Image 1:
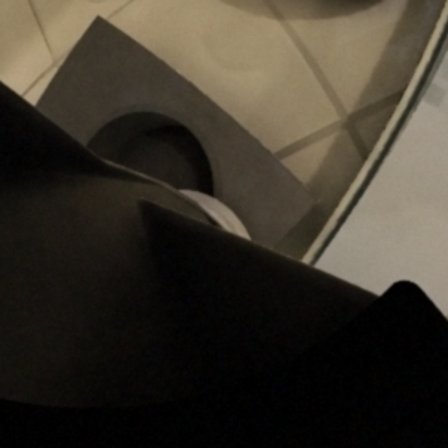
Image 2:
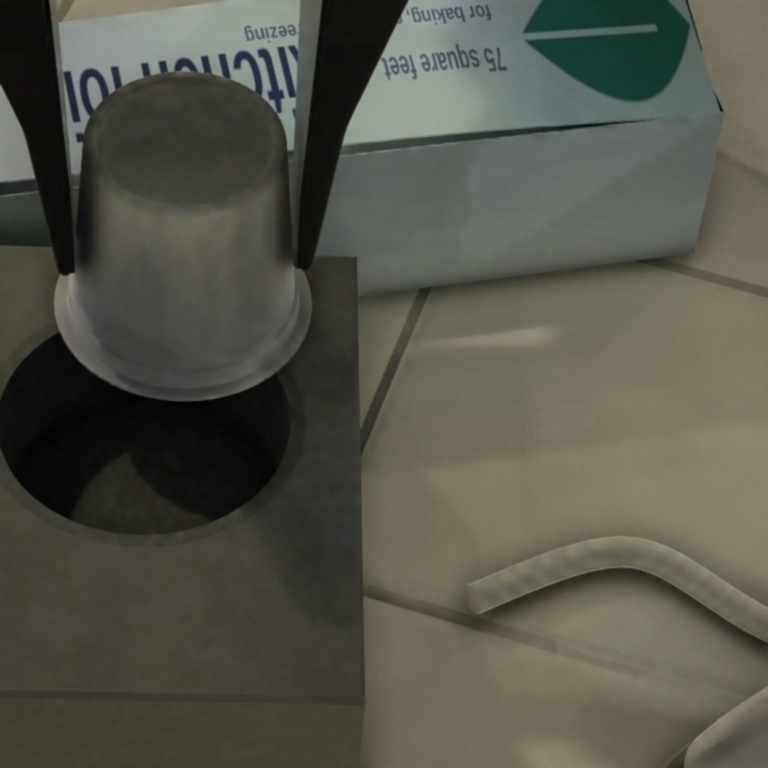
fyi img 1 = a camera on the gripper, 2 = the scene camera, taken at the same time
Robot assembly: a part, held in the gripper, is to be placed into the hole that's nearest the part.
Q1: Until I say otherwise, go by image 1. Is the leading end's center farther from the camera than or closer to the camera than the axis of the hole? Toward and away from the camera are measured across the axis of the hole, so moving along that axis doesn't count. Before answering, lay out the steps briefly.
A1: Image 1: leading end at (180, 267), hole at (135, 190)
Image 2: leading end at (183, 303), hole at (144, 419)
Let g be the gap along the axis, d the offset away from image 1's camera, and s the offset downward in image 1
s ≈ 28.6 mm
In image 1 it looks -15.4 mm out along the axis: 0.5 g + 0.84 d - 0.2 s = -15.4
In image 2 it looks 23.2 mm out along the axis: 0.65 g - 0.46 d + 0.61 s = 23.2
Solving: g = 0.5 mm, d = -11.8 mm
Answer: Closer

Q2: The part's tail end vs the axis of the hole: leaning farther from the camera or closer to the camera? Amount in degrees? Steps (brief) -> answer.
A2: Leading end at (180, 267)
10 mm back along its center line: (167, 273)
If it were straight, that would be at (168, 273)
The difference has a component of 0.3 px farther from the camera
At about 2.91 px/mm, that's 0.3 / 2.91 = 0.1 mm
Its tail end leans asin(0.1 / 10) = 1° that way, so its leading end points closer to the camera
Answer: 1 deg farther

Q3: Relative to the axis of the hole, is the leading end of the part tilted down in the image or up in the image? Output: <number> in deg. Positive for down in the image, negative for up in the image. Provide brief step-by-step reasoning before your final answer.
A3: Leading end at (180, 267)
10 mm back along its center line: (167, 273)
If it were straight, that would be at (168, 273)
The difference has a component of 0.4 px up in the image
At about 3.22 px/mm, that's 0.4 / 3.22 = 0.1 mm
Its tail end leans asin(0.1 / 10) = 1° that way, so its leading end points down in the image
Answer: +1
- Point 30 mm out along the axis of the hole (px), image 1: (81, 190)
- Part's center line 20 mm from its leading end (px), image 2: (184, 234)
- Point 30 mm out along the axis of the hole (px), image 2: (144, 313)
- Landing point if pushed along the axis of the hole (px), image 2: (183, 305)
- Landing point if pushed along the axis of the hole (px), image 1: (181, 267)

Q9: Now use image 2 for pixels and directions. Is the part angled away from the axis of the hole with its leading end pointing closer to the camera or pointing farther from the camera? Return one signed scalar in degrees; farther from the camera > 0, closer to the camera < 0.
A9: +1

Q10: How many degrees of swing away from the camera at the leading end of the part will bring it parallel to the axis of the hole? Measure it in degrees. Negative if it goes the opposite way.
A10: -1
